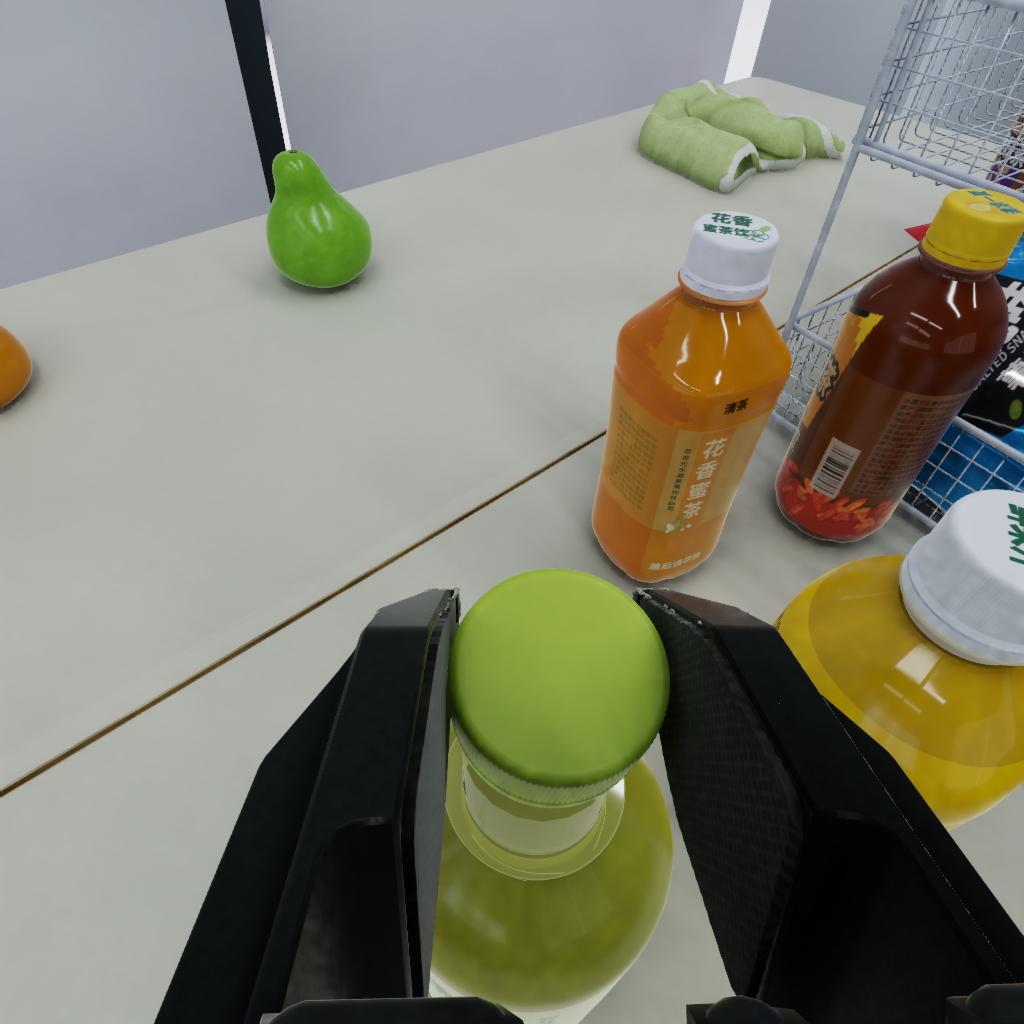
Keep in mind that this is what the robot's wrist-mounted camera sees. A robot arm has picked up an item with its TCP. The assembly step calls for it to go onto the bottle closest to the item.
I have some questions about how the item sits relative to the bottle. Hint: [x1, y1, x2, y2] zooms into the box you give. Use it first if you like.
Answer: [380, 590, 710, 920]
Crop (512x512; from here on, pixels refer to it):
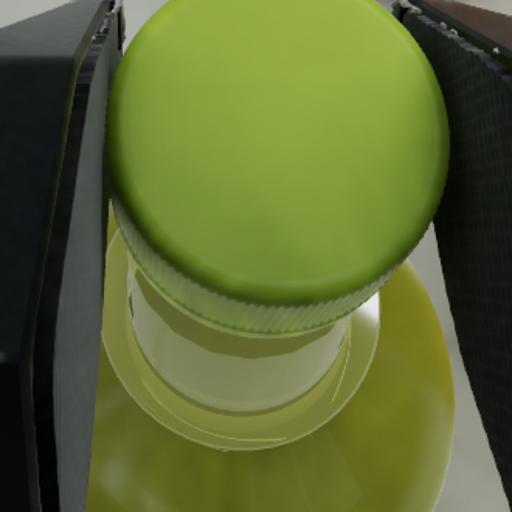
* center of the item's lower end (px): (262, 175)
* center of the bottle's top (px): (248, 230)
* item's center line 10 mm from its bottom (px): (270, 145)
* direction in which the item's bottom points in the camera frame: [-0.03, 0.51, 0.86]
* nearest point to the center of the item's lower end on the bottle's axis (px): (251, 205)
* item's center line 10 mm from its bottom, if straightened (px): (269, 124)
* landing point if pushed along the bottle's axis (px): (258, 201)
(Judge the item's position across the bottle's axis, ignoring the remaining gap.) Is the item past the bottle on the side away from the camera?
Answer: Yes
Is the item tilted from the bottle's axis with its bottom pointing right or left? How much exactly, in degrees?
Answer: 2° left
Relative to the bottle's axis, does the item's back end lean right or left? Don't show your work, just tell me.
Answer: right
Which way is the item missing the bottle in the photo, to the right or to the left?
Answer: It's missing it to the right.
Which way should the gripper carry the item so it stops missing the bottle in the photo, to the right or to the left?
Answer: It should carry it to the left.
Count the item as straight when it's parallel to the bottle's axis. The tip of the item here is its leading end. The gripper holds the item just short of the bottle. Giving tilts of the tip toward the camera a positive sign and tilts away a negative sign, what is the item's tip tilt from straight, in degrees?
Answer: -11°
